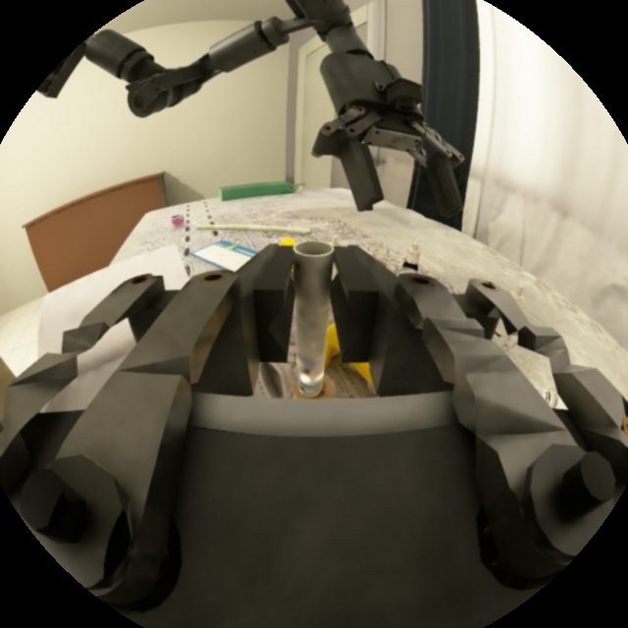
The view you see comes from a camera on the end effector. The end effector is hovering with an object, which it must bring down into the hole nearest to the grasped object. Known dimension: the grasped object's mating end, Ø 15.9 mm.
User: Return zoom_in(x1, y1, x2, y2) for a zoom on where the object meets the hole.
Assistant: zoom_in(260, 340, 360, 440)
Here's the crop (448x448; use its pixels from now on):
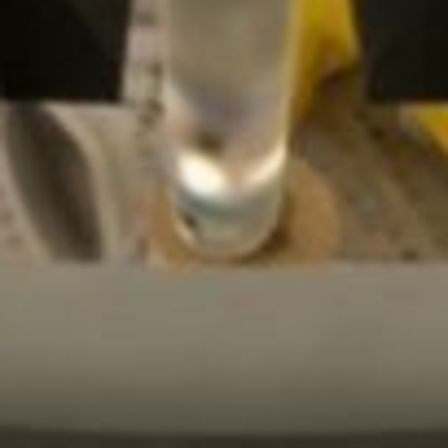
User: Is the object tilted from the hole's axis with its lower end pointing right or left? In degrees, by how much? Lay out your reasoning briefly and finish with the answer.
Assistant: Lower end at [223, 225]
30 mm back along its center line: [227, 94]
If it were straight, that would be at [230, 93]
The difference has a component of 3.2 px left
At about 7.75 px/mm, that's 3.2 / 7.75 = 0.4 mm
Its upper end leans asin(0.4 / 30) = 1° that way, so its lower end points right
=> 1° right
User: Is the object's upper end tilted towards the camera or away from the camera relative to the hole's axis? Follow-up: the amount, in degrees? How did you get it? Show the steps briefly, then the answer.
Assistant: If it were straight, the object would be seen about 35° from end-on
It's seen about 35° from end-on
Its upper end leans 35 - 35 = 0°
=> 0°
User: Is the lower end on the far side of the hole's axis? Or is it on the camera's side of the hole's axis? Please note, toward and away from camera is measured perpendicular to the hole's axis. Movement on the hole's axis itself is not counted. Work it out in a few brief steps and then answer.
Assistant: Lower end at [223, 225], hole at [243, 215]
Gap along the axis ≈ 2.0 mm
Pushed straight in, it lands at [223, 233]
Its miss has a component of 18.8 px towards the camera
Scale that way ≈ 5.33 px/mm
Offset = 18.8 / 5.33 = 3.5 mm
=> camera's side
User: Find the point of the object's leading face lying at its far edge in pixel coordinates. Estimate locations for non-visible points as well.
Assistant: [226, 190]
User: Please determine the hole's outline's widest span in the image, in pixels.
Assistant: 112
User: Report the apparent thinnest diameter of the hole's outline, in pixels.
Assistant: 90
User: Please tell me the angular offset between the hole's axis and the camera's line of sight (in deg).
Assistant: 36
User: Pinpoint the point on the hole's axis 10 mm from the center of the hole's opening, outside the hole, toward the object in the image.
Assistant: [246, 176]
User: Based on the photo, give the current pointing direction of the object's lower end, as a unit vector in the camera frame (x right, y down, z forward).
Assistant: [-0.03, 0.79, 0.61]
